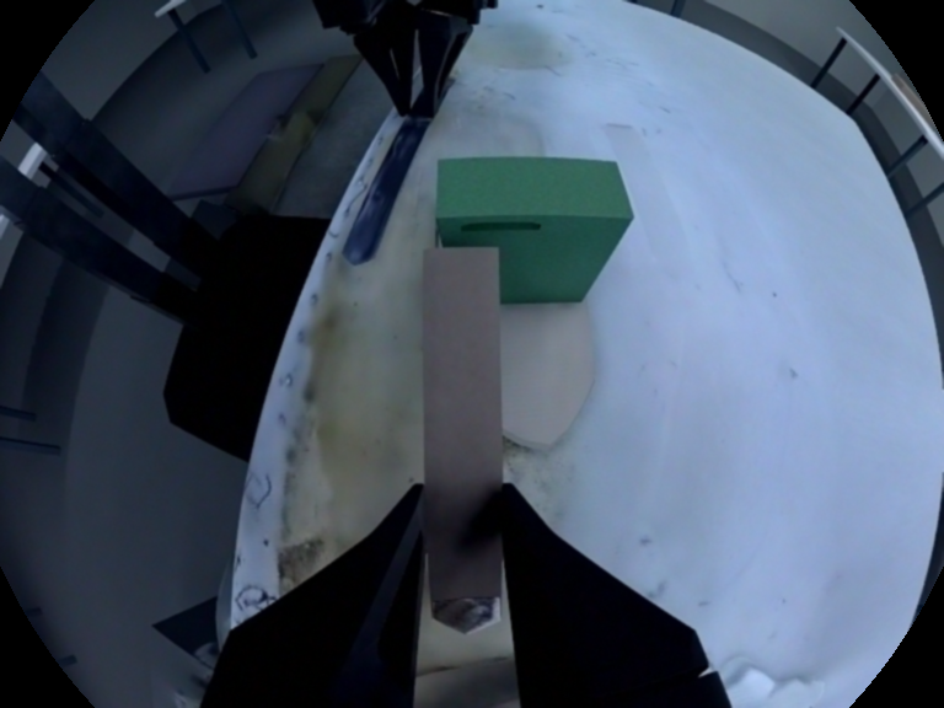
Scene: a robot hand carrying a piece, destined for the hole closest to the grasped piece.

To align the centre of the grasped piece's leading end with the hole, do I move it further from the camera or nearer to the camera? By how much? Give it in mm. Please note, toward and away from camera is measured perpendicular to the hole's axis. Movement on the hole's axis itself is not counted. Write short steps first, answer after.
Leading end at [460, 248], hole at [500, 226]
Gap along the axis ≈ 9.1 mm
Pushed straight in, it lands at [460, 226]
Its miss has a component of 1.8 px nearer to the camera
Scale that way ≈ 1.63 px/mm
Offset = 1.8 / 1.63 = 1.1 mm
So: Further, 1.1 mm

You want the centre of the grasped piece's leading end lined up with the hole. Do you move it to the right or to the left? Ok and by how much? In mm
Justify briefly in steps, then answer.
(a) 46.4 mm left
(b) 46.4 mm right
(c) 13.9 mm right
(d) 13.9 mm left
Leading end at [460, 248], hole at [500, 226]
Gap along the axis ≈ 9.1 mm
Pushed straight in, it lands at [460, 226]
Its miss has a component of 40.3 px to the left
Scale that way ≈ 2.89 px/mm
Offset = 40.3 / 2.89 = 13.9 mm
So: c

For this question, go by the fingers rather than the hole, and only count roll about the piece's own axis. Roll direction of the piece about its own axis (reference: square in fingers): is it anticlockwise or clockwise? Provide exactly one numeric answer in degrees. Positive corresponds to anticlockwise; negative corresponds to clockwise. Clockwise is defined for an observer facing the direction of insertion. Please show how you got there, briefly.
Across its leading end, its midline runs from [423, 249] to [498, 247]
Square in the fingers, that would run from [423, 249] to [498, 248]
So it's rolled about 1° anticlockwise
So: 1

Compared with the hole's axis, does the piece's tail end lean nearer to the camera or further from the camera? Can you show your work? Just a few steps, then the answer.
If it were straight, the piece would be seen about 58° from end-on
It's seen about 67° from end-on
Its tail end leans 67 - 58 = 9° further from the camera, so its leading end points nearer to the camera
So: Further

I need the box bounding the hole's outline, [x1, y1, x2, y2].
[460, 221, 540, 231]

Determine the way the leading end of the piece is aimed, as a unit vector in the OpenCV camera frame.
[-0.02, -0.99, 0.11]

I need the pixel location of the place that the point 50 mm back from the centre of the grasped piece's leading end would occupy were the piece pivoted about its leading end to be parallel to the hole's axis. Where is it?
[464, 398]
